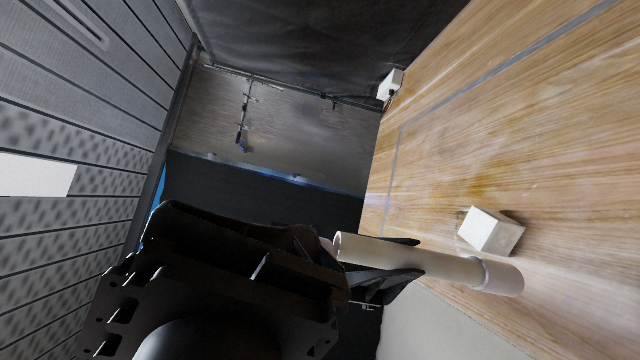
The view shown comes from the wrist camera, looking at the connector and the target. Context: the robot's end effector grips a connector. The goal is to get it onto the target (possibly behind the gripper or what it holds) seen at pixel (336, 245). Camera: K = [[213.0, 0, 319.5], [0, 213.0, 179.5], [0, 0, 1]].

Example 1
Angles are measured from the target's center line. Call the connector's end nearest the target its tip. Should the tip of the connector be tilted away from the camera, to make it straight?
No
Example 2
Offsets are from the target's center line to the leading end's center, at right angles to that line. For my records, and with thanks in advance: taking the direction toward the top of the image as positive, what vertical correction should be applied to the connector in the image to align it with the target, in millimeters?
+12.9 mm
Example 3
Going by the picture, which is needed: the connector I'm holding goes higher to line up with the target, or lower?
higher
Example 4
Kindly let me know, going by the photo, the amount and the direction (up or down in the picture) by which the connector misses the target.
Down, 12.9 mm
